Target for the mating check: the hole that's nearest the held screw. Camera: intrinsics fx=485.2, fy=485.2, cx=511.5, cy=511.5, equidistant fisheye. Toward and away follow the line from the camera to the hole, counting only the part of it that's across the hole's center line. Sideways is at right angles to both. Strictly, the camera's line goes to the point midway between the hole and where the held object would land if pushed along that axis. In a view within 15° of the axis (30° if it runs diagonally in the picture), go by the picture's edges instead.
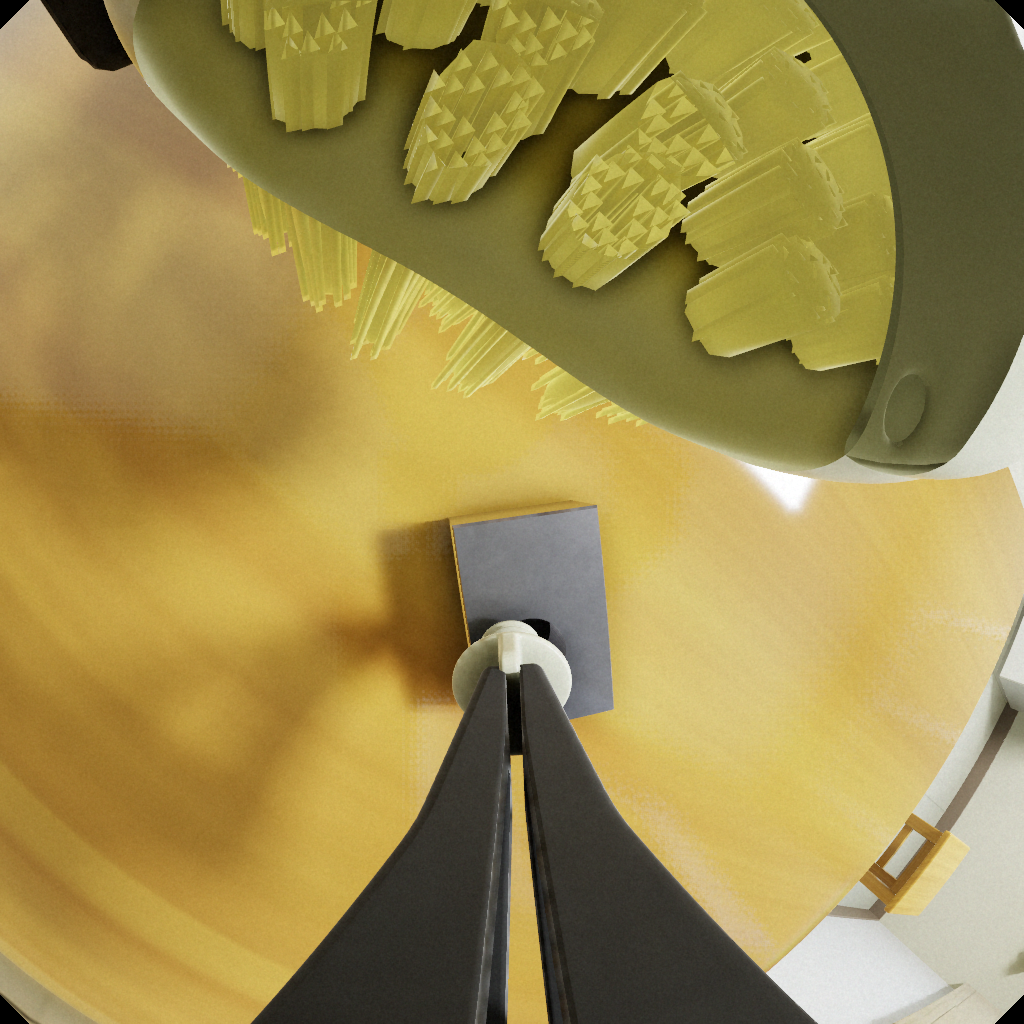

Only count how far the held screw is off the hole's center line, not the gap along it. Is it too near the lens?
Yes

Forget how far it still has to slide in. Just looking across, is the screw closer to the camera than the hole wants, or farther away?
closer

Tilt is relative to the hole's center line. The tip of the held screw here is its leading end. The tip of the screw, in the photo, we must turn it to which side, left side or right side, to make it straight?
left

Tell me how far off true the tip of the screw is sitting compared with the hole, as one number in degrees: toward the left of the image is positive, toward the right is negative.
-10°

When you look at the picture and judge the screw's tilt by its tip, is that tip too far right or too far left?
The tip is too far right.

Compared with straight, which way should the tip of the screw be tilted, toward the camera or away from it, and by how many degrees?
Away from the camera, 5°

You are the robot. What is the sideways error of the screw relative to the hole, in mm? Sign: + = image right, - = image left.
-2.7 mm

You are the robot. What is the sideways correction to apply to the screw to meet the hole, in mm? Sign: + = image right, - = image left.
+2.7 mm

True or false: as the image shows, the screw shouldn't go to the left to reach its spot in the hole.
True
